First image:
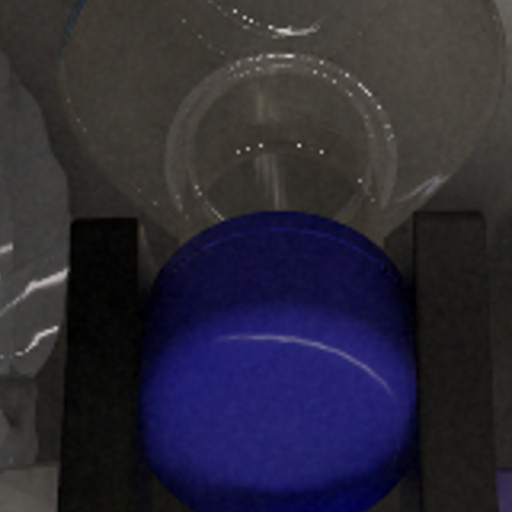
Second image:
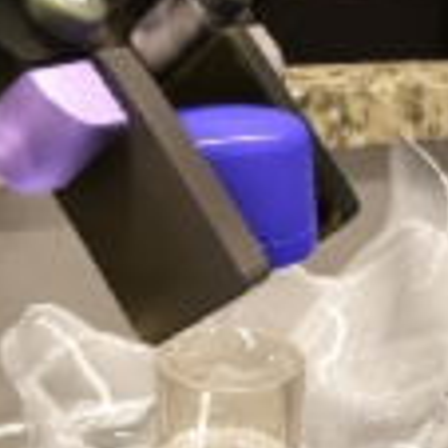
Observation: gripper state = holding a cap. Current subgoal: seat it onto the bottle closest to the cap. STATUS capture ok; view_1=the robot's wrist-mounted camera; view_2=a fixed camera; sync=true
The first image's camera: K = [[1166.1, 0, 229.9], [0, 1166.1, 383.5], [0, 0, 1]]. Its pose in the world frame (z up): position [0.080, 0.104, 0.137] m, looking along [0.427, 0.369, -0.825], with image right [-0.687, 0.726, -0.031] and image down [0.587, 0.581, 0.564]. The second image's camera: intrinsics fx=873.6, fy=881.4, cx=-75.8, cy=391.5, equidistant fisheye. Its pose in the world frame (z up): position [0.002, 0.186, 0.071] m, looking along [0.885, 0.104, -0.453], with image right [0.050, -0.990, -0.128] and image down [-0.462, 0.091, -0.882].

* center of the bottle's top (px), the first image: (281, 235)
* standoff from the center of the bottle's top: 18.3 mm
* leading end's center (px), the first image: (278, 328)
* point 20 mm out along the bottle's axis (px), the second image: (231, 237)
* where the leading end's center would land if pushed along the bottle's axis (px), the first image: (278, 251)
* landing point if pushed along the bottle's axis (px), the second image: (220, 352)
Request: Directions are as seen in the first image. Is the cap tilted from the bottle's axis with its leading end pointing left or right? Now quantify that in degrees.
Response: right, 0.2°
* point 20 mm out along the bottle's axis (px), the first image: (282, 320)
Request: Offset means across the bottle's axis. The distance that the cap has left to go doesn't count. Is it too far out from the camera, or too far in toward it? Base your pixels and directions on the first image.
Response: Too far out from the camera, 2.1 mm.
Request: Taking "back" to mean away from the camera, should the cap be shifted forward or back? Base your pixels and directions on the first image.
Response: forward
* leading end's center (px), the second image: (220, 245)
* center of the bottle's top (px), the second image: (230, 356)
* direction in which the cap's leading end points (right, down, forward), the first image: [0.03, -0.60, 0.80]
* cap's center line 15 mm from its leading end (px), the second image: (215, 149)
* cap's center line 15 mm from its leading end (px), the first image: (278, 412)
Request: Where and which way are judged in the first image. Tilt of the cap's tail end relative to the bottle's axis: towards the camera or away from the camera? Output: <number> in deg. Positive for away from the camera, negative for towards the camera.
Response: 2.6
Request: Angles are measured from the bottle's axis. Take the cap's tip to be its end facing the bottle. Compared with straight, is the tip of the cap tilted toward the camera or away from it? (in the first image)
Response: The tip is tilted 2.6° toward the camera.
